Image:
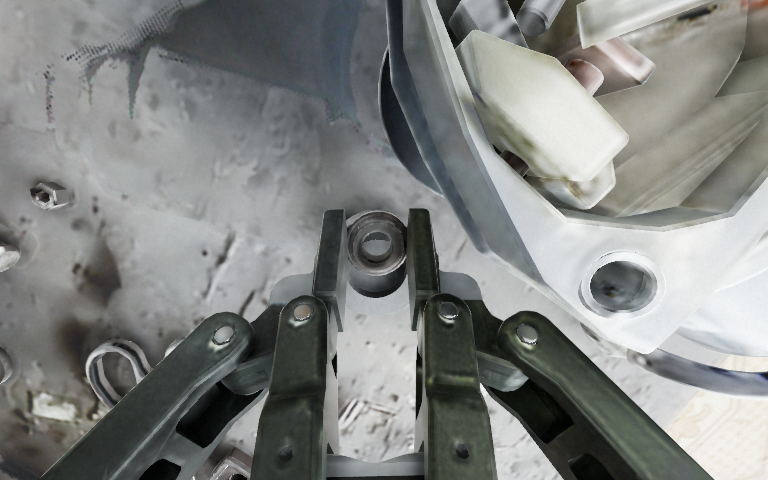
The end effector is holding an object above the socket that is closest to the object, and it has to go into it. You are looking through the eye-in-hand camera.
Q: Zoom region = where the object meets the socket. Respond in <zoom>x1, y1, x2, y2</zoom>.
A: <zoom>280, 150, 460, 330</zoom>
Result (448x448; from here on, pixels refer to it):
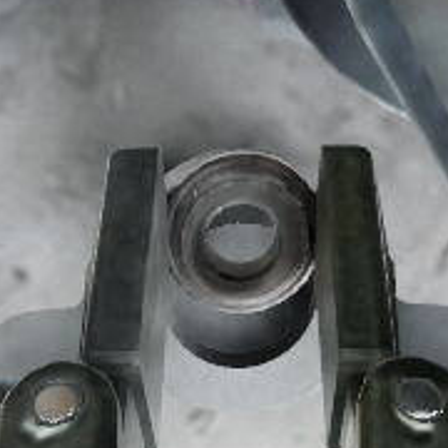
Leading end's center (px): x=242, y=228
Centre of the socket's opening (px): x=240, y=297
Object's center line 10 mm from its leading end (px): x=241, y=240
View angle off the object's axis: 11°
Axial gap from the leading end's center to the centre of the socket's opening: 2 mm
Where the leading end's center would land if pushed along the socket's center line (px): x=242, y=224
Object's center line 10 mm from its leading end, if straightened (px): x=242, y=246
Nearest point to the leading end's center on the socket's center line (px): x=240, y=301
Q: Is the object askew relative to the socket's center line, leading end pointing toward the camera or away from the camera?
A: Away
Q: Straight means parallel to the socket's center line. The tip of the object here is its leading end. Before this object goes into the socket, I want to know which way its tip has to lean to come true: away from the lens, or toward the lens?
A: Toward the lens
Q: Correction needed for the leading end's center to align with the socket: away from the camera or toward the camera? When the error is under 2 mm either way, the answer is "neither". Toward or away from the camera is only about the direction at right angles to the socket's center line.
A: Away
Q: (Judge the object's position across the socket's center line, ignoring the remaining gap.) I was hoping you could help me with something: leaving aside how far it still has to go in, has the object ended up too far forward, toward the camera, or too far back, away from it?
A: forward
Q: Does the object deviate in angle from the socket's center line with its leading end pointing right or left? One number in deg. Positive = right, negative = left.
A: 0
